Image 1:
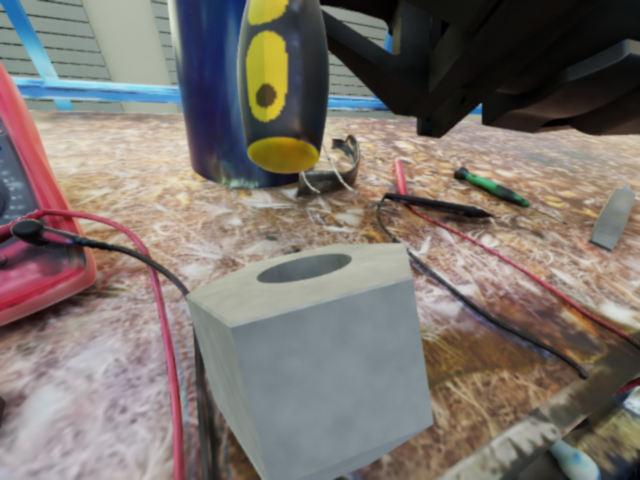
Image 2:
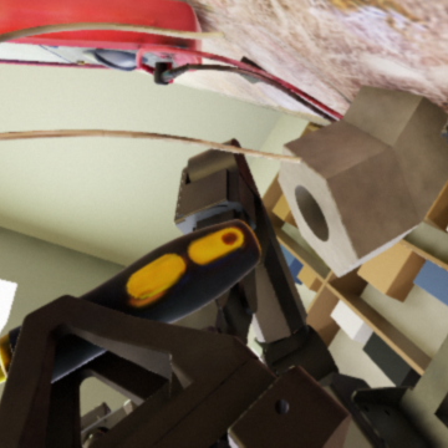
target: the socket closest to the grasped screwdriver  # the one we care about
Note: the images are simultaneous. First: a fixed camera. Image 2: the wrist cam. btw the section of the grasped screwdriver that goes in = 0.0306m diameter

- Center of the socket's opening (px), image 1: [304, 266]
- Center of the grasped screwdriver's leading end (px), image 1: [284, 165]
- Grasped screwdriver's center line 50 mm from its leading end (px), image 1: [285, 34]
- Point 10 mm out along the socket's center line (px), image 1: [299, 238]
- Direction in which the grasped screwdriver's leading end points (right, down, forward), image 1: [0.01, 0.99, -0.11]
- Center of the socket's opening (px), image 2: [311, 213]
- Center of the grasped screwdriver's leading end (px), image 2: [250, 239]
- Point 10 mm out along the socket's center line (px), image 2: [294, 221]
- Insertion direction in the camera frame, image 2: [0.87, -0.41, 0.28]
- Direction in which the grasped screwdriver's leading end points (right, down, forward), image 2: [0.77, -0.34, 0.54]
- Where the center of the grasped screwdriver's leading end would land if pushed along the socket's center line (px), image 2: [310, 208]
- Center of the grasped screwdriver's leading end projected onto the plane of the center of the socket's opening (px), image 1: [304, 264]
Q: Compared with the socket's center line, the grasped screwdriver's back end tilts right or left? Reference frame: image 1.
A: Right
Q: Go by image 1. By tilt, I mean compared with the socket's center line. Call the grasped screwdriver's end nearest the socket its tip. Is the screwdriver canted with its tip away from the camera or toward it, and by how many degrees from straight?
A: Tip toward the camera, 13°
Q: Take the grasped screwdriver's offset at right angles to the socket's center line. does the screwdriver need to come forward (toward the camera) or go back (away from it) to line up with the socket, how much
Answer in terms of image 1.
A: forward, 3.6 mm
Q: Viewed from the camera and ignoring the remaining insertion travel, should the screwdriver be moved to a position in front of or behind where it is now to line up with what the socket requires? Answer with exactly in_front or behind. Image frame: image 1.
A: in_front
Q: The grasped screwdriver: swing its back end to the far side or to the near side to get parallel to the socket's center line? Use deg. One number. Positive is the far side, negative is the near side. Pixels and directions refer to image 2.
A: 17
